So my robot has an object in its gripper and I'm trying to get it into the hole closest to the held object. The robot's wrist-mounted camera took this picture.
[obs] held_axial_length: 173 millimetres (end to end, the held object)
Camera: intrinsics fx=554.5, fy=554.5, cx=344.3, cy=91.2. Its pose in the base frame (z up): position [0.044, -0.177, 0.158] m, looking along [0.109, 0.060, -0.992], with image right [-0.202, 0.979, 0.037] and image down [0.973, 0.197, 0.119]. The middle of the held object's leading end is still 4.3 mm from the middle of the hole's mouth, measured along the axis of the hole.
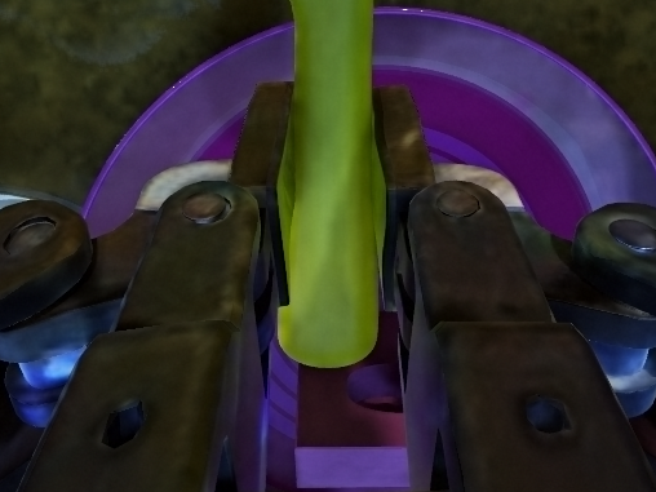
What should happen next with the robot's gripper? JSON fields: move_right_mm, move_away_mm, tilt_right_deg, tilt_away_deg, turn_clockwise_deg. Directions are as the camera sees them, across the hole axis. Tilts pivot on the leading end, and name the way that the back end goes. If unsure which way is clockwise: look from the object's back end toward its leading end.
{"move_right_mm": 17.9, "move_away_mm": -1.0, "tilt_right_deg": 2, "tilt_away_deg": -10, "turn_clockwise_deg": 0}
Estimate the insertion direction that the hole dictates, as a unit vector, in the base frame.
[0.83, 0.15, -0.54]
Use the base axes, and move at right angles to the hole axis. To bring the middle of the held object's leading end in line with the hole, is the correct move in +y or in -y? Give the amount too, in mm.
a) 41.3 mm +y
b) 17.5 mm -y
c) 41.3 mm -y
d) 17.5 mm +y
d
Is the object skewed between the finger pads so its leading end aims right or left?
left
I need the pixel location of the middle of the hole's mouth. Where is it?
(399, 387)
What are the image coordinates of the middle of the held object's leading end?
(327, 362)
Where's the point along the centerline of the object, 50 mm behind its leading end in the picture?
(331, 201)
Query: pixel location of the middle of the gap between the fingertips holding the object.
(329, 130)
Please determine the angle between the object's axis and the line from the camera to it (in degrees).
35 deg
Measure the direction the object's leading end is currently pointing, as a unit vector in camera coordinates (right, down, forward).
[-0.03, 0.88, 0.48]
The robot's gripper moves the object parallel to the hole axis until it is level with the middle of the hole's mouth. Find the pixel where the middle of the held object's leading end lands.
(327, 370)
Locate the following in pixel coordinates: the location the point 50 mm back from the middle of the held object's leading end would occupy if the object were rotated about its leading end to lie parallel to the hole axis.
(331, 237)
